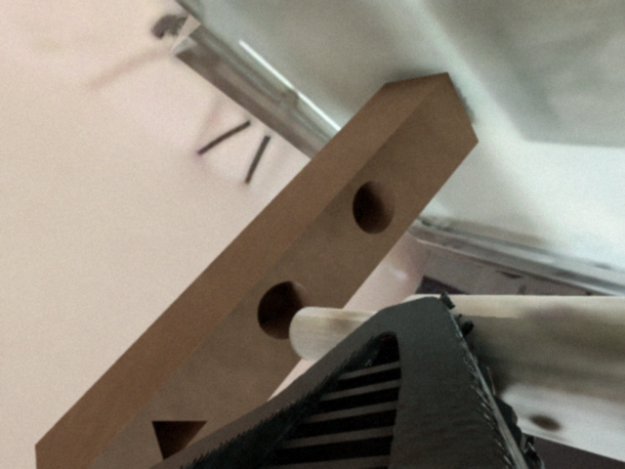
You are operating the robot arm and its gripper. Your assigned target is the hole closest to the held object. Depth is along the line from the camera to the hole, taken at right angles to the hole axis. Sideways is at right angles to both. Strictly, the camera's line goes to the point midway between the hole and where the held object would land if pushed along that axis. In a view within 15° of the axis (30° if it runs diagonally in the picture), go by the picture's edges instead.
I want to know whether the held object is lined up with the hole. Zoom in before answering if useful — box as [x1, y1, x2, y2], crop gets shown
[170, 190, 370, 390]
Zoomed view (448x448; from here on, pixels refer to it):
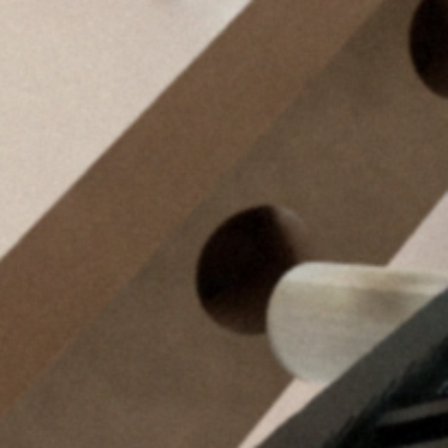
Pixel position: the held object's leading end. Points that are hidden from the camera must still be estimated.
[314, 322]
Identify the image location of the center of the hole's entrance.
[257, 271]
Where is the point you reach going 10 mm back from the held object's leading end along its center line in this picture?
[359, 328]
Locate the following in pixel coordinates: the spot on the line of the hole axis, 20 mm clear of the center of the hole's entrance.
[324, 311]
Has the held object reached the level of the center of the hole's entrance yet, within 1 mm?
no
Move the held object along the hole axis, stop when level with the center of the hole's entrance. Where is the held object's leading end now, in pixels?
[223, 265]
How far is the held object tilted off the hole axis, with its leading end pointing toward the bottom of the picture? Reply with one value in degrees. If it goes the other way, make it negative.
+13.9
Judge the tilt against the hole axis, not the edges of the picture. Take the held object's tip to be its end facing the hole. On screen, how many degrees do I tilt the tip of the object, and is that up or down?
13.9°, up
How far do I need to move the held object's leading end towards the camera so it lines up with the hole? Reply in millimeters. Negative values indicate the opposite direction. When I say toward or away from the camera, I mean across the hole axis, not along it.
-6.4
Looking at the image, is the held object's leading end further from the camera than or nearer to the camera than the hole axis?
nearer
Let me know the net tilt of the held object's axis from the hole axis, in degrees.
15.1°
